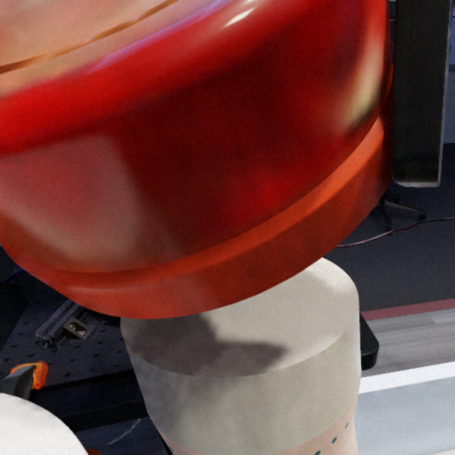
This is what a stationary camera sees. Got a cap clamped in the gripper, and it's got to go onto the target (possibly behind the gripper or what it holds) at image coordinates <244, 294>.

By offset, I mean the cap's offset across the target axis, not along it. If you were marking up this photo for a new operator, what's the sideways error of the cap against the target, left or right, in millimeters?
Left, 1.7 mm
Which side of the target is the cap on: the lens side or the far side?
the lens side
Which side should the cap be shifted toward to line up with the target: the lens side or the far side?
the far side
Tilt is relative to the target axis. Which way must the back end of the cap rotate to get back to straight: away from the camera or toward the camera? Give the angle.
Away from the camera, 19.6°
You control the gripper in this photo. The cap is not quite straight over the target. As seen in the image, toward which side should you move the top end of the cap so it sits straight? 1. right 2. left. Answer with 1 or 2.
1
